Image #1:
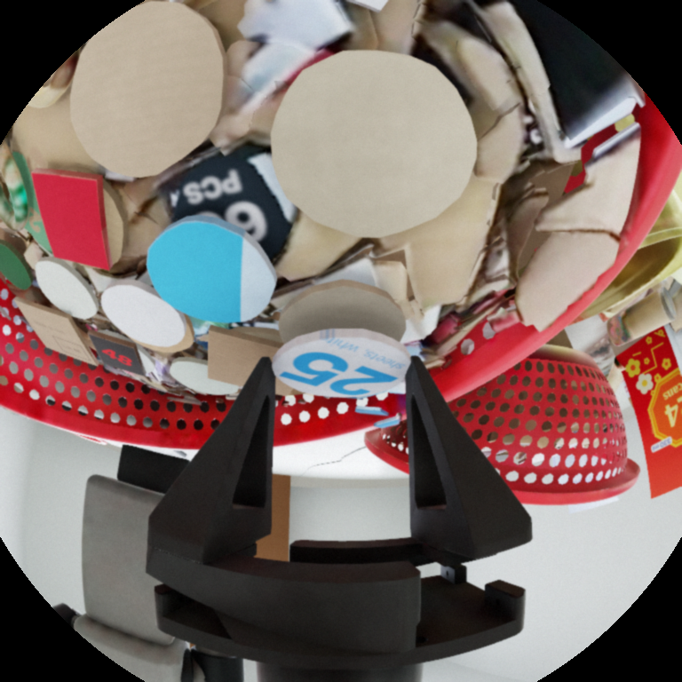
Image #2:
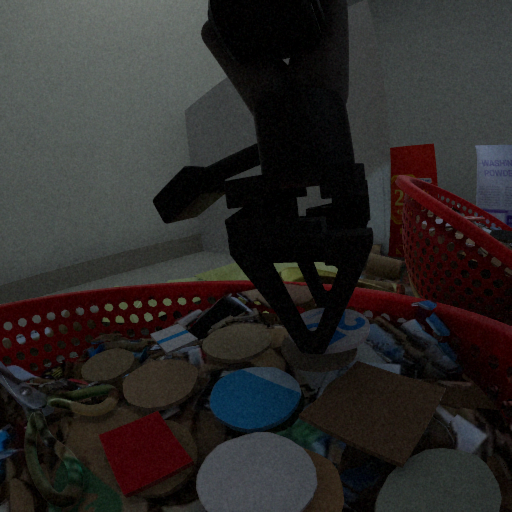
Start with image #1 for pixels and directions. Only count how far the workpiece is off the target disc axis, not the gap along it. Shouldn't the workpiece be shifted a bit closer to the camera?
Yes
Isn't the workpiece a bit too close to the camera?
No
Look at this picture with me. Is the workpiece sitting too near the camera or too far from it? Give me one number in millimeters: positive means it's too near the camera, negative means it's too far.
-6.7 mm
